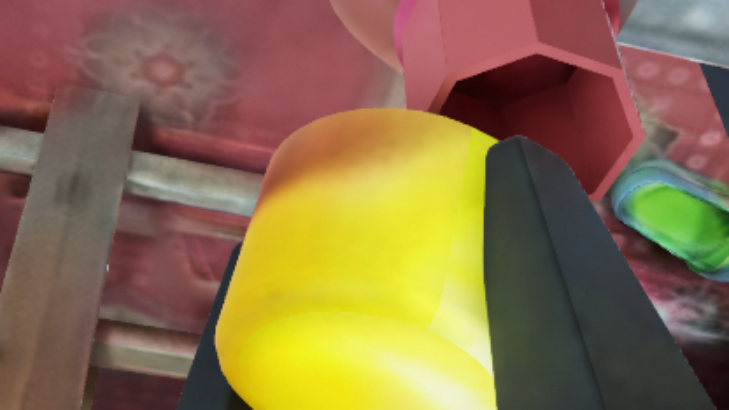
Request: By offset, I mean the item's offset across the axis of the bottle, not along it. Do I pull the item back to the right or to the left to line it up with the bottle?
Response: right
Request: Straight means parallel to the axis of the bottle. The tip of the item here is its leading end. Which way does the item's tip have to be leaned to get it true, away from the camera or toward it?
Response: Away
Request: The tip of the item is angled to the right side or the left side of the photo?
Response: It is angled to the right side.
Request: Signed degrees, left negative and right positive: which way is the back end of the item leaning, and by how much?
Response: -13.0°
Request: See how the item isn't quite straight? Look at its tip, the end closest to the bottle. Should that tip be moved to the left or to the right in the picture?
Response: Left
